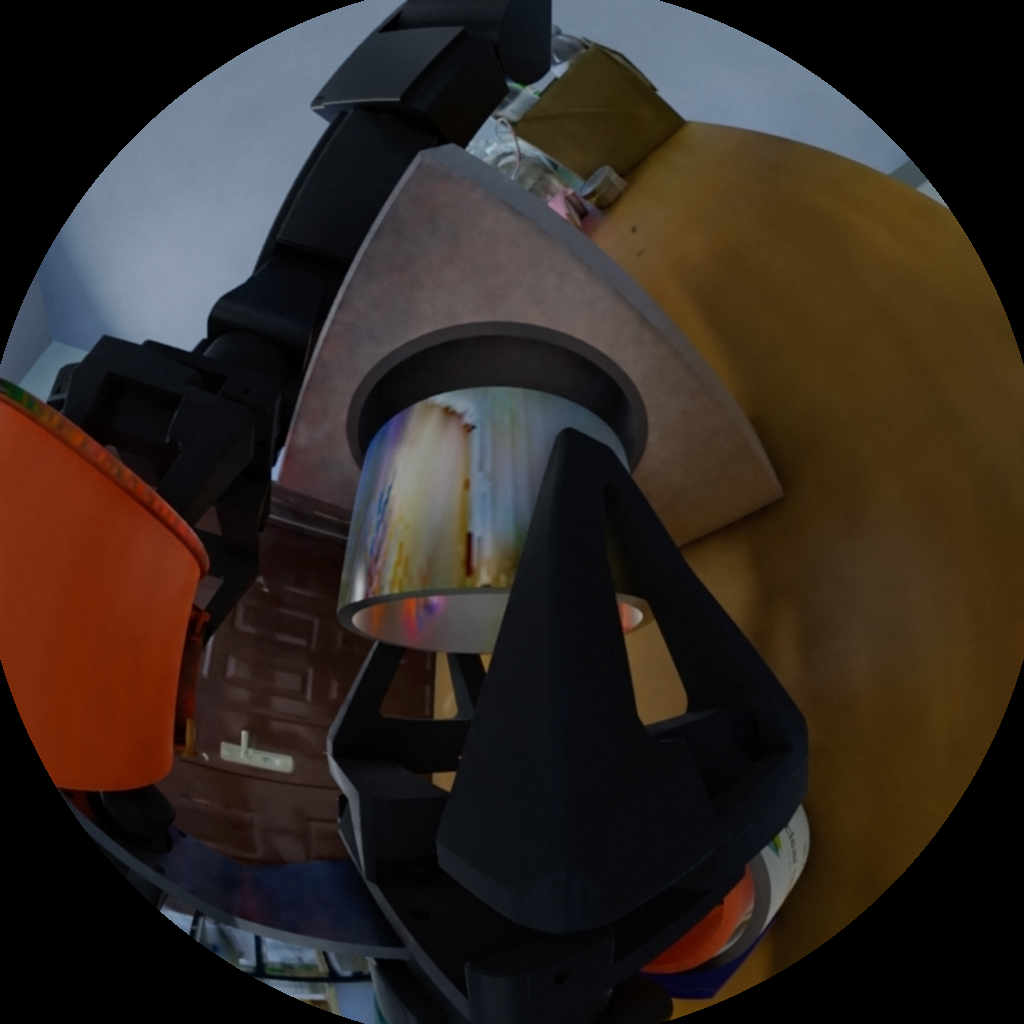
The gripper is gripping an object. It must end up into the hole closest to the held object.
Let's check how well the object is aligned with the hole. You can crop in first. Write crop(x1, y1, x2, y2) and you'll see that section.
crop(190, 210, 770, 790)
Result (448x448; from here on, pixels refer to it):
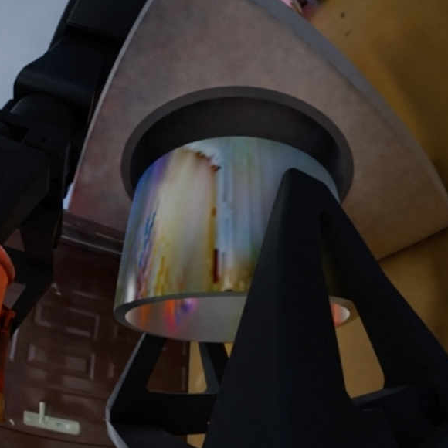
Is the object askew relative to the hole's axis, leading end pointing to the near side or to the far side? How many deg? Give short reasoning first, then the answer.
Leading end at (236, 213)
30 mm back along its center line: (236, 282)
If it were straight, that would be at (235, 281)
The difference has a component of 0.7 px to the far side
At about 0.98 px/mm, that's 0.7 / 0.98 = 0.7 mm
Its tail end leans asin(0.7 / 30) = 1° that way, so its leading end points to the near side
=> near side, 1°
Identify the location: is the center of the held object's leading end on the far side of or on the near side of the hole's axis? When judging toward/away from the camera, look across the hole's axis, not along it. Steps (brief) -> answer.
Leading end at (236, 213), hole at (237, 190)
Gap along the axis ≈ 3.7 mm
Pushed straight in, it lands at (236, 206)
Its miss has a component of 16.8 px to the far side
Scale that way ≈ 1.51 px/mm
Offset = 16.8 / 1.51 = 11.1 mm
=> far side
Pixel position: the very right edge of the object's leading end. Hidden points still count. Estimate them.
(332, 214)
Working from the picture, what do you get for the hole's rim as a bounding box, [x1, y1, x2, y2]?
[129, 96, 344, 242]
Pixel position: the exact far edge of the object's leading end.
(235, 256)
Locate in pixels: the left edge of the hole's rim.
(133, 190)
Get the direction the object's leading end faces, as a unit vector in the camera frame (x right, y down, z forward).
[-0.03, -0.87, 0.50]
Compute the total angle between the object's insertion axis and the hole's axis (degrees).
2°
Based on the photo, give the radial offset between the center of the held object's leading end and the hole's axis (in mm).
11.1 mm
